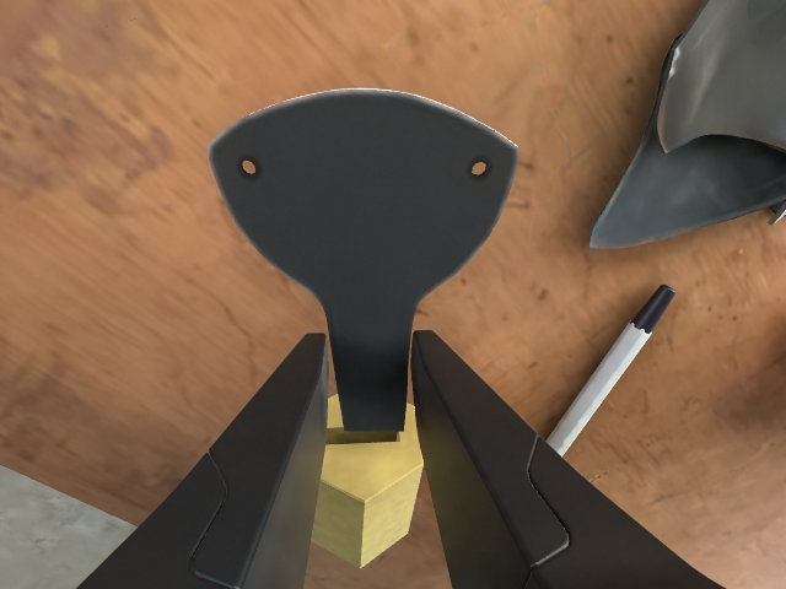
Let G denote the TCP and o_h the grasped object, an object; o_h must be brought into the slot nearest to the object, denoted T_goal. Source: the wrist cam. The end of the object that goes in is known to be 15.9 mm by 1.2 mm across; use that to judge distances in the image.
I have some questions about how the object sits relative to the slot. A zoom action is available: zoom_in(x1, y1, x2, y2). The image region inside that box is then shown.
zoom_in(180, 209, 560, 589)
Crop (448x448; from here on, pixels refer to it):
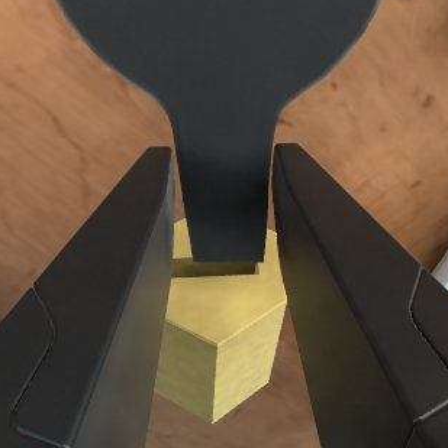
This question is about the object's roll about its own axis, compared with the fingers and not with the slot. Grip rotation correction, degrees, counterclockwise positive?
+6°
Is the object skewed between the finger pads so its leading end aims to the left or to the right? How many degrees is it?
right, 2°
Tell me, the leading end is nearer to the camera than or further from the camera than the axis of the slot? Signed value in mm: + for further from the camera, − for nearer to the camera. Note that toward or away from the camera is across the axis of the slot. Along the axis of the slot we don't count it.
-4.3
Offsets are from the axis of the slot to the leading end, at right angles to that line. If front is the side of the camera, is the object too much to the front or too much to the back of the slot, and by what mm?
Too much to the front, 4.3 mm.
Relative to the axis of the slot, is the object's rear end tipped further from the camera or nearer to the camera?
further
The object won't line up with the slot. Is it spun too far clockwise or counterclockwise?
It's spun 6° too far clockwise.
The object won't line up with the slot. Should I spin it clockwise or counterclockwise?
Spin it 6° counterclockwise.
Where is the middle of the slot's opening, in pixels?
[214, 266]
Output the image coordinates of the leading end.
[228, 260]
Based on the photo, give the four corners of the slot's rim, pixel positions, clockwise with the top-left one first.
[169, 258], [257, 254], [259, 274], [168, 278]
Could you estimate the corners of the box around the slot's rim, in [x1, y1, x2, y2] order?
[168, 254, 259, 278]
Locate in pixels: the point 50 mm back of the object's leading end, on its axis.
[217, 32]
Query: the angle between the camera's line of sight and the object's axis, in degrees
40°
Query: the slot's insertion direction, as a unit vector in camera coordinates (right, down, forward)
[-0.07, 0.77, 0.63]
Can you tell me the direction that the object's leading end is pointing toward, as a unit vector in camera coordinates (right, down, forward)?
[0.01, 0.85, 0.53]
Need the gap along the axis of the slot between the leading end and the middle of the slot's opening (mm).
9.3 mm
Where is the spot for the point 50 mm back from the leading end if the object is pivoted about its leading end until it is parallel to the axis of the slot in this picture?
[245, 54]
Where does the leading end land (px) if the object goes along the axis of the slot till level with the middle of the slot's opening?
[226, 284]
